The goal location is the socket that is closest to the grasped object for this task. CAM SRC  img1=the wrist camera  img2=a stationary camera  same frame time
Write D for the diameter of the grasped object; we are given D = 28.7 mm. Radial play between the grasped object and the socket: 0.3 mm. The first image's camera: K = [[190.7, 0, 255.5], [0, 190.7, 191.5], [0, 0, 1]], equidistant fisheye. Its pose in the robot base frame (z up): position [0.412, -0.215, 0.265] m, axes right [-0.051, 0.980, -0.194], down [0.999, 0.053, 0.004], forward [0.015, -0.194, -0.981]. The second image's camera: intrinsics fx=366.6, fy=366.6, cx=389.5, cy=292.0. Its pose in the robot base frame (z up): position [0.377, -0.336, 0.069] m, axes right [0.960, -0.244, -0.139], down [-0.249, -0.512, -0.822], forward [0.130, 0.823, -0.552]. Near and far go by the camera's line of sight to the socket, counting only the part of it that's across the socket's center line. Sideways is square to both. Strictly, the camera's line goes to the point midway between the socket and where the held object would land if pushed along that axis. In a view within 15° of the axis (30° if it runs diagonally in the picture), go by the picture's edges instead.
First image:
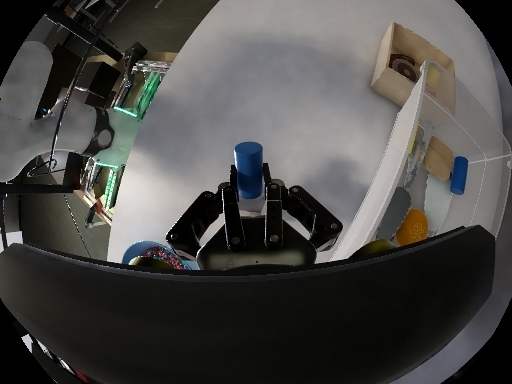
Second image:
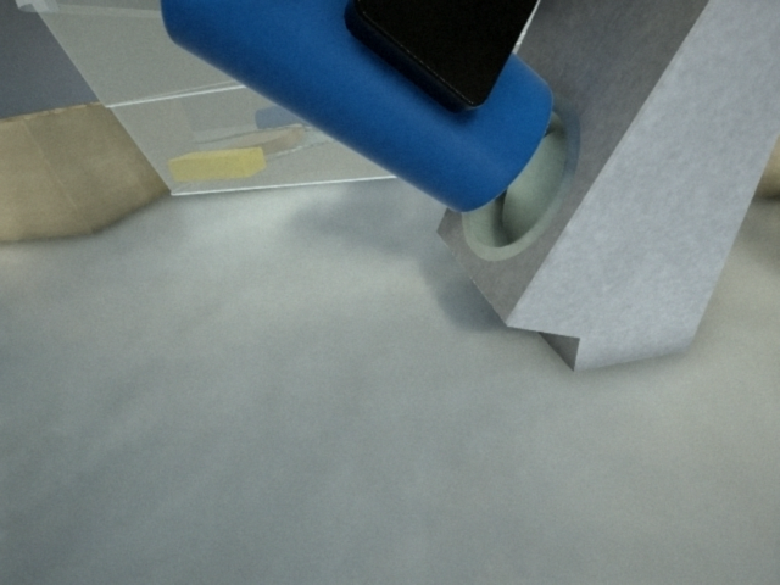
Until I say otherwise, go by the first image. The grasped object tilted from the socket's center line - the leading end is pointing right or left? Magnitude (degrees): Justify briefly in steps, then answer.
Leading end at (250, 191)
50 mm back along its center line: (248, 153)
If it were straight, that would be at (248, 149)
The difference has a component of 0.5 px right
At about 0.96 px/mm, that's 0.5 / 0.96 = 0.5 mm
Its tail end leans asin(0.5 / 50) = 1° that way, so its leading end points left
So: left, 1°
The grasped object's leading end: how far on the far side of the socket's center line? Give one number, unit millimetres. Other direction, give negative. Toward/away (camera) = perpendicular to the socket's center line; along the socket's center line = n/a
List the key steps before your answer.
The first image: leading end at (250, 191), socket at (250, 193)
The second image: leading end at (494, 151), socket at (509, 180)
Let g be the gap along the axis, d the offset away from the first image's camera, and s the offset to the right in the first image
s ≈ -0.1 mm
In the first image it looks 2.9 mm out along the axis: 0.88 g + 0.48 d = 2.9
In the second image it looks -4.3 mm across the axis (down is positive): 0.98 d + 0.18 s = -4.3
Solving: g = 5.7 mm, d = -4.4 mm
So: -4.4
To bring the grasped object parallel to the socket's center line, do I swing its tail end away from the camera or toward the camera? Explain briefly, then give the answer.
If it were straight, the grasped object would be seen about 62° from end-on
It's seen about 49° from end-on
Its tail end leans 62 - 49 = 13° toward the camera, so its leading end points away from the camera
So: away
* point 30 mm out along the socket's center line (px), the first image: (249, 170)
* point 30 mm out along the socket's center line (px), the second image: (380, 134)
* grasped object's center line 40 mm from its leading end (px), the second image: (316, 21)
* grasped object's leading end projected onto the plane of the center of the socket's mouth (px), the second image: (516, 159)
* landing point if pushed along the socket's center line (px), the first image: (251, 195)
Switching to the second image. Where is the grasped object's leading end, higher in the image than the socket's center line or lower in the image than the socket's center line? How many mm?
higher, 4.3 mm
